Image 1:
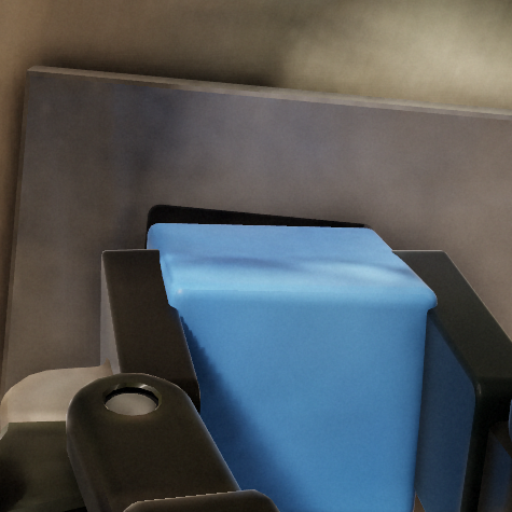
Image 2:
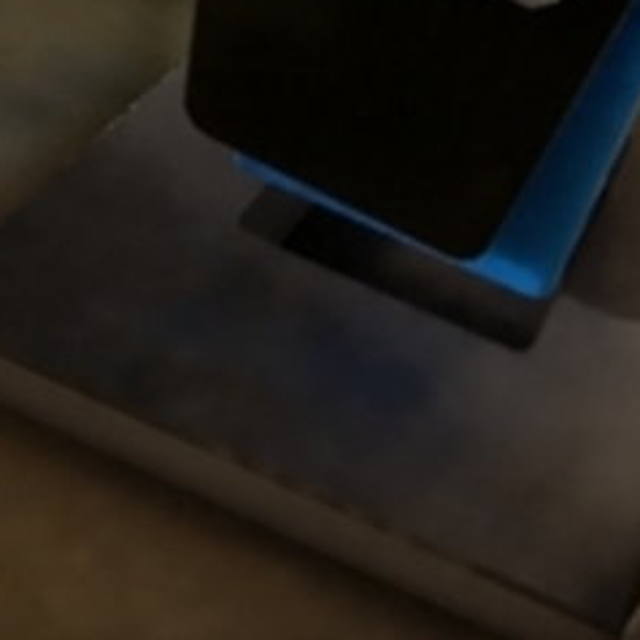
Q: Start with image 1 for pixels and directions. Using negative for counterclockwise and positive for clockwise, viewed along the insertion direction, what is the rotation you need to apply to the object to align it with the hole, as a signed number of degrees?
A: +3°

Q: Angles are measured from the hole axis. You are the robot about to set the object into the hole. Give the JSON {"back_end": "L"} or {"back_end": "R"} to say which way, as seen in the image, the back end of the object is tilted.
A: {"back_end": "R"}

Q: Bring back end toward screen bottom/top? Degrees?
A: Toward screen top, 5°
